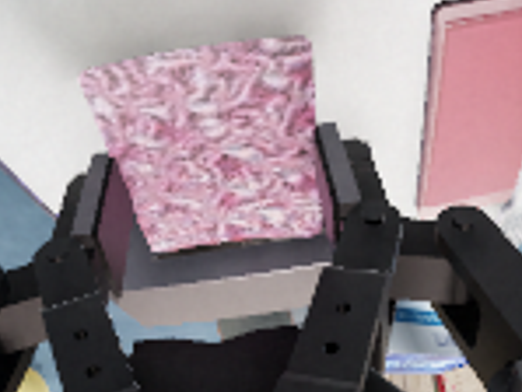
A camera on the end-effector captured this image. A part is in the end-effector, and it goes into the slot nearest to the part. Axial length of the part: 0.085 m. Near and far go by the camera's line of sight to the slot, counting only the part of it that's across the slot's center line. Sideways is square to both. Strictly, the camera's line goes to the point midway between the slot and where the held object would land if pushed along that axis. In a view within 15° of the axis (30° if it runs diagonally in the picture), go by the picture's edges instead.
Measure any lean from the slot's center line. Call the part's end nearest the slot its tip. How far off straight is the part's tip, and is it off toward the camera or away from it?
5°, toward the camera
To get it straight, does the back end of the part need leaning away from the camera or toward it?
Toward the camera
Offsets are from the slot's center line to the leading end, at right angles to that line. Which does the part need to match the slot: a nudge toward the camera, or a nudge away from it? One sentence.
It needs a nudge away from the camera.
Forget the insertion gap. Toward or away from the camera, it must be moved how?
Away from the camera
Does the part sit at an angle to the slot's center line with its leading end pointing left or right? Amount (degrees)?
8° left
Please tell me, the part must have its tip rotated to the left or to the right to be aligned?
To the right.
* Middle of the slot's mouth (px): (236, 241)
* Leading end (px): (236, 242)
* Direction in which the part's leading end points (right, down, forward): [0.11, 0.71, 0.70]
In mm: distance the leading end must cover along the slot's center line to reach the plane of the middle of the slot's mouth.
Can't tell exactly at this size: about 0 to 18 mm. A closer look would settle it.
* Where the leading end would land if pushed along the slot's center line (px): (242, 253)
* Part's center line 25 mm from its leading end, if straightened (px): (219, 211)
